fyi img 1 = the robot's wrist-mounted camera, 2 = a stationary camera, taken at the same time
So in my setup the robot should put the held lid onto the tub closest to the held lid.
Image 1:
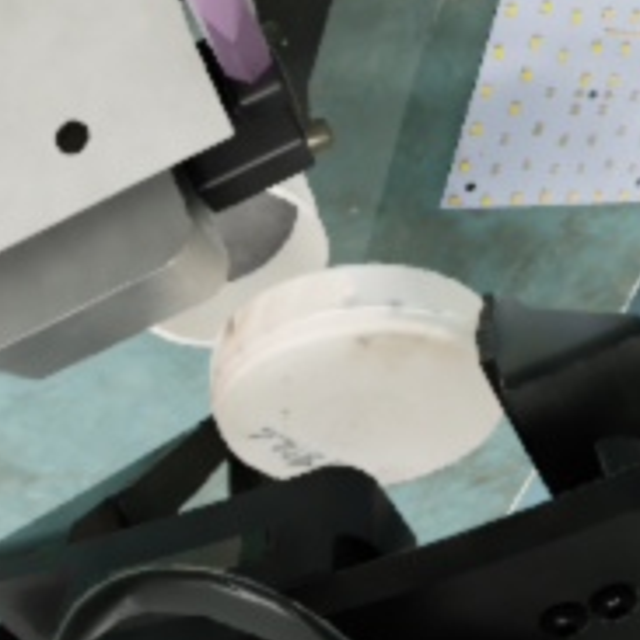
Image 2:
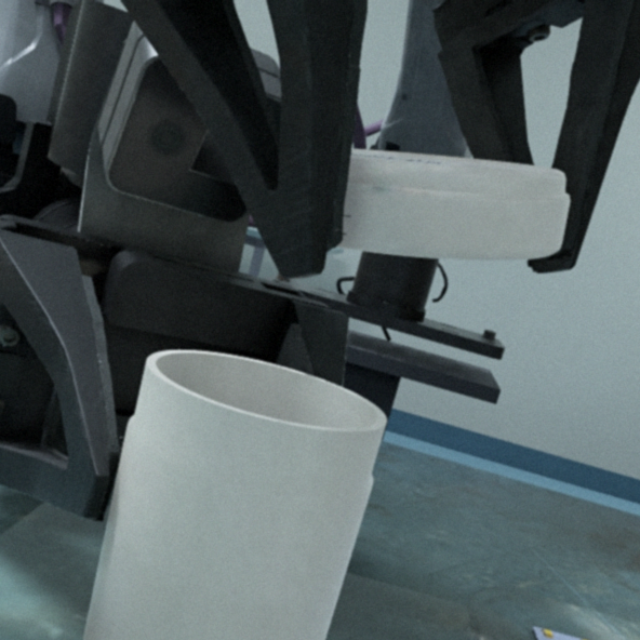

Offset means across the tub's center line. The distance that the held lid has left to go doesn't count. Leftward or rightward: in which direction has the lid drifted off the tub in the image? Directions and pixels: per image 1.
Rightward
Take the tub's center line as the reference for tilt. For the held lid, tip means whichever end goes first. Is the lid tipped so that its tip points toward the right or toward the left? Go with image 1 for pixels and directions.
Its tip points toward the right.
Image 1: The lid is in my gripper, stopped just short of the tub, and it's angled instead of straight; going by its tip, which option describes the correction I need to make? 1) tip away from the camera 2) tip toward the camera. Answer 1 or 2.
1
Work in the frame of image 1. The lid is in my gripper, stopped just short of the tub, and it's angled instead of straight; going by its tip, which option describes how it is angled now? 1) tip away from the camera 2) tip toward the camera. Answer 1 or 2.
2
